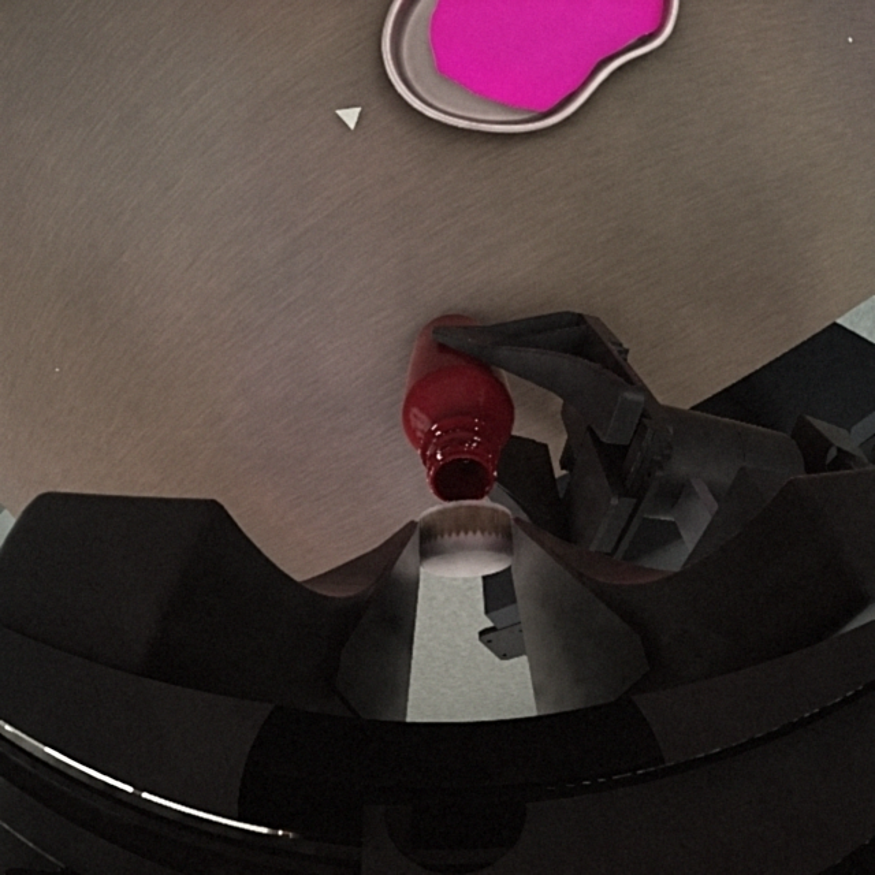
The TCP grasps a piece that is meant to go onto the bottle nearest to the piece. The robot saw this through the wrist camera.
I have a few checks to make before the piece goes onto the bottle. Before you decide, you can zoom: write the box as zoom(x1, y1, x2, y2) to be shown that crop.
zoom(350, 380, 570, 600)
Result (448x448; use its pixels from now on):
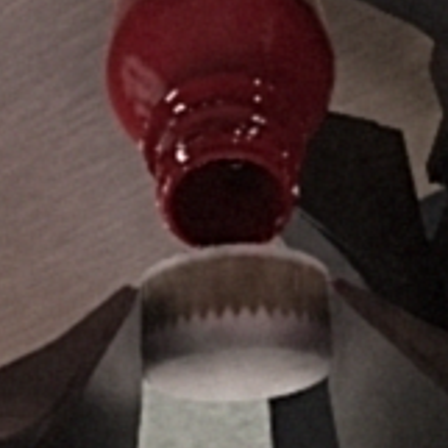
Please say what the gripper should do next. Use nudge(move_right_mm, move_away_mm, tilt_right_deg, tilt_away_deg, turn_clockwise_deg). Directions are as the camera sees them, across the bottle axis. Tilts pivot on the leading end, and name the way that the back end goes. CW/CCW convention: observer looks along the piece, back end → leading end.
nudge(-0.1, 5.2, 0, -24, 0)
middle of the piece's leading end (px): (233, 285)
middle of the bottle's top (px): (228, 205)
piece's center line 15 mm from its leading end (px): (238, 375)
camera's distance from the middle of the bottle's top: 16.5 cm
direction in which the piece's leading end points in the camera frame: [-0.03, -0.83, 0.56]
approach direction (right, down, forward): [0.01, -0.53, 0.85]
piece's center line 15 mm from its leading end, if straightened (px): (236, 354)
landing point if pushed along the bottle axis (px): (227, 183)
